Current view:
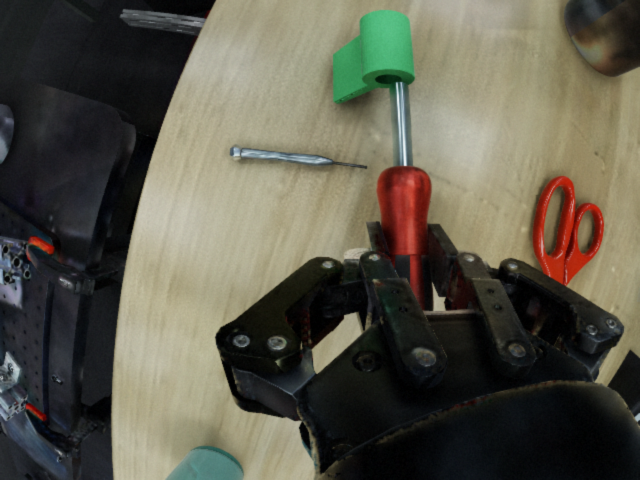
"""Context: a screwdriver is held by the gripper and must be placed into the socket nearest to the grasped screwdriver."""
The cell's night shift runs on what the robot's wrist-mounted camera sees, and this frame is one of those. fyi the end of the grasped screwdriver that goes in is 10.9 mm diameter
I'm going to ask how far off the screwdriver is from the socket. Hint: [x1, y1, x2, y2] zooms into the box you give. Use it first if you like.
[330, 50, 430, 150]
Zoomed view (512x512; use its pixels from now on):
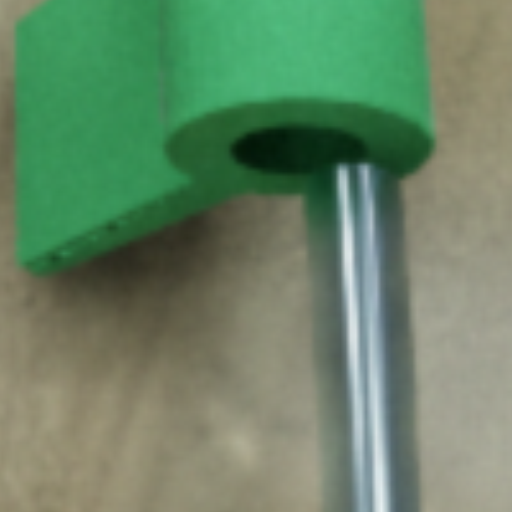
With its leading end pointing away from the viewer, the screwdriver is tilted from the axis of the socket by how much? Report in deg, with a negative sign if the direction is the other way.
+7
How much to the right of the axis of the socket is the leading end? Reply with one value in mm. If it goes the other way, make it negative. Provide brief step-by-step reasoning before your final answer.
Leading end at (351, 184), socket at (298, 150)
Gap along the axis ≈ 1.6 mm
Pushed straight in, it lands at (351, 171)
Its miss has a component of 51.1 px to the right
Scale that way ≈ 9.3 px/mm
Offset = 51.1 / 9.3 = 5.5 mm
Answer: +5.5
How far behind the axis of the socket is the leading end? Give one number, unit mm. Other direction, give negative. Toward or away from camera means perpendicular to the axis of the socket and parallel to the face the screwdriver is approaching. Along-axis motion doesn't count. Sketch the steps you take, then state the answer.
Leading end at (351, 184), socket at (298, 150)
Gap along the axis ≈ 1.6 mm
Pushed straight in, it lands at (351, 171)
Its miss has a component of 21.0 px away from the viewer
Scale that way ≈ 3.34 px/mm
Offset = 21.0 / 3.34 = 6.3 mm
Answer: +6.3
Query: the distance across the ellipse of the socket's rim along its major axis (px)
138
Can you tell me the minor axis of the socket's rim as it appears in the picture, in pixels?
50
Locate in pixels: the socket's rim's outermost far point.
(301, 175)
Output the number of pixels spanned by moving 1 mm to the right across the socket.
9.5
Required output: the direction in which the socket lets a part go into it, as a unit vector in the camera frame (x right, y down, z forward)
[0.00, -0.99, -0.10]
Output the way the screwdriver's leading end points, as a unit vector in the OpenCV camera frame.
[0.00, -1.00, 0.02]
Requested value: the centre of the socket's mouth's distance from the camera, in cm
18.5 cm
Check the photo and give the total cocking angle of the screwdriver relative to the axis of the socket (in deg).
7
